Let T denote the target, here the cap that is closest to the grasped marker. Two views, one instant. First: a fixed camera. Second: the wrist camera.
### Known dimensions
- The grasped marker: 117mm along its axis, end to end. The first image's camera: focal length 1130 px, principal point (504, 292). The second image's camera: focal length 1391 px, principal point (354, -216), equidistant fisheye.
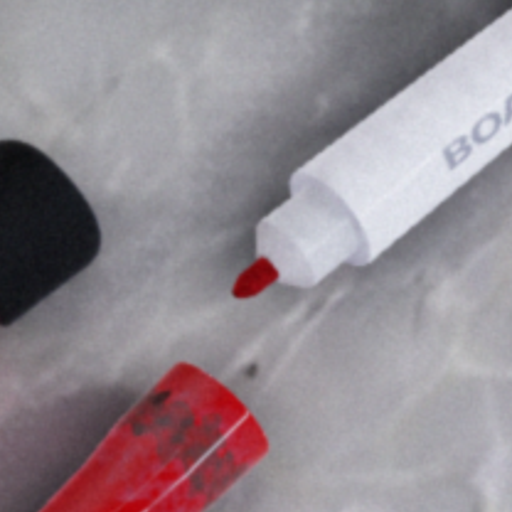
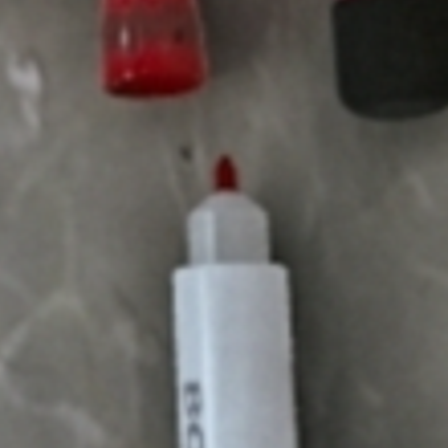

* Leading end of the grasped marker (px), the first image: (233, 296)
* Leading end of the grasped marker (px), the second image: (224, 153)
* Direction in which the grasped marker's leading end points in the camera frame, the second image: [-0.07, -0.89, 0.45]
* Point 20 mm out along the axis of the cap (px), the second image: (170, 239)
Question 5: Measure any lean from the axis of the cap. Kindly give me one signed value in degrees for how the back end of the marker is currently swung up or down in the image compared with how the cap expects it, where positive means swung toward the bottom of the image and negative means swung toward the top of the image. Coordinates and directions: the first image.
+4°
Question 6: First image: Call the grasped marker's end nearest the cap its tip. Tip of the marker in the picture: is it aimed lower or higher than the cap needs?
higher
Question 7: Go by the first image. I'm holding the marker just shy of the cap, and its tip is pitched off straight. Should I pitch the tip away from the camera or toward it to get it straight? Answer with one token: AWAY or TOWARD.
TOWARD
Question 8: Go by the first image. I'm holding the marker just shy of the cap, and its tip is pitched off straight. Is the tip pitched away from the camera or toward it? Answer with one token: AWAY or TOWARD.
AWAY
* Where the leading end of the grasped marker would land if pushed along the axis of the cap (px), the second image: (216, 78)
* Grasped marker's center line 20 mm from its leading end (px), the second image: (231, 309)
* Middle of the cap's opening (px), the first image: (223, 407)
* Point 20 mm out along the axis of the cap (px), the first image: (344, 290)
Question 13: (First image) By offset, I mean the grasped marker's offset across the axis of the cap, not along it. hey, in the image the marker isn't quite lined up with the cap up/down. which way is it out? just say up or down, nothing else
up
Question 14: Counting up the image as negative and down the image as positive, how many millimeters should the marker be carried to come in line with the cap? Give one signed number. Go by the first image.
+8.1 mm
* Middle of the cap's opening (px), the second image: (155, 87)
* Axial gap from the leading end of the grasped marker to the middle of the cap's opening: 10.0 mm
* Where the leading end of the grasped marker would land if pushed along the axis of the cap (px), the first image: (168, 356)
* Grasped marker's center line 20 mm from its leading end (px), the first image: (358, 196)
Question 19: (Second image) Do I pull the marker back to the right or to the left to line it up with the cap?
left
